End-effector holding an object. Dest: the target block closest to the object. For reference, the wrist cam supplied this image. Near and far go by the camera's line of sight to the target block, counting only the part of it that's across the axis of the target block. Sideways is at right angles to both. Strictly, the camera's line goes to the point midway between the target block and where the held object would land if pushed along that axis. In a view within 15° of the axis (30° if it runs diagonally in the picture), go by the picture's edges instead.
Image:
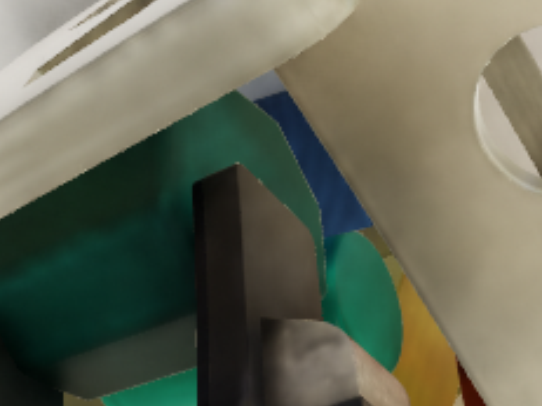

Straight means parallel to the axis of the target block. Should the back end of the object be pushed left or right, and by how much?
Right, 10°

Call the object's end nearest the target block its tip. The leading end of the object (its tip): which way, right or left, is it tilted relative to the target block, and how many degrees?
Right, 10°

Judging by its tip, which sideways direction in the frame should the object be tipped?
Left

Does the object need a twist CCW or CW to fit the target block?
It needs an 8° twist CW.

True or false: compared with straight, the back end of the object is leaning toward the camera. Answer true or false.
true

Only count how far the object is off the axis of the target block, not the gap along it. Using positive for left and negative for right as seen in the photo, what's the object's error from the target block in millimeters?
+7.2 mm
